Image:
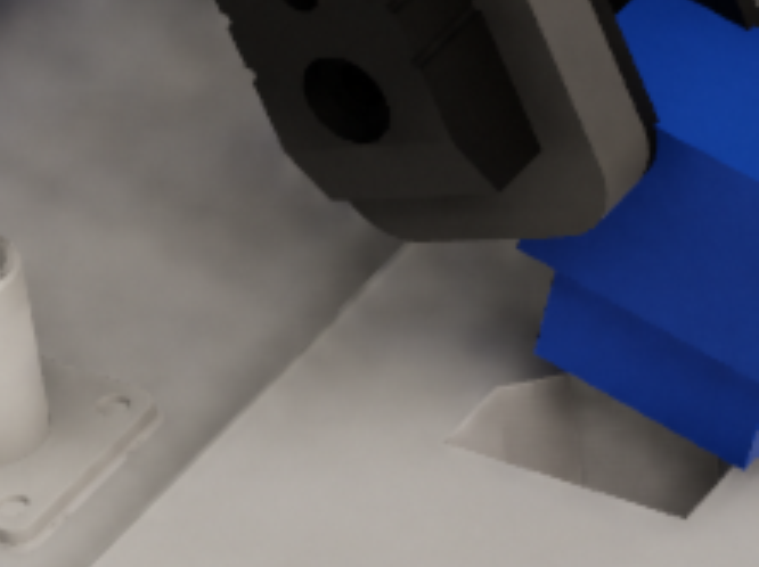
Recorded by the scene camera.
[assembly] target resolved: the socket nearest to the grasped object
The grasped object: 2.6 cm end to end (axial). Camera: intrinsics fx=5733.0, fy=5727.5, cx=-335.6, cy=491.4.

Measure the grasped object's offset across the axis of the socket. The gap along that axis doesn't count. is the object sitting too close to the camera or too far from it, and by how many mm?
too far from the camera, 2 mm
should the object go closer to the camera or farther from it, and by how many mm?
closer to the camera, 2 mm
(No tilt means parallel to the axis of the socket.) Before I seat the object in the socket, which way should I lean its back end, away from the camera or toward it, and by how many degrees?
Away from the camera, by 10 degrees.
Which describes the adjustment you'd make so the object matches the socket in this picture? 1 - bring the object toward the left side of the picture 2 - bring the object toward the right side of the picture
1
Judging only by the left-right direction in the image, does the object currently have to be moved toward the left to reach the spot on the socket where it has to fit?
Yes
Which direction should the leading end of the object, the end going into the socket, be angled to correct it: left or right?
right
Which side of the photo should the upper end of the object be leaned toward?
The left.
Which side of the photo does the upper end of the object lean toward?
The right.
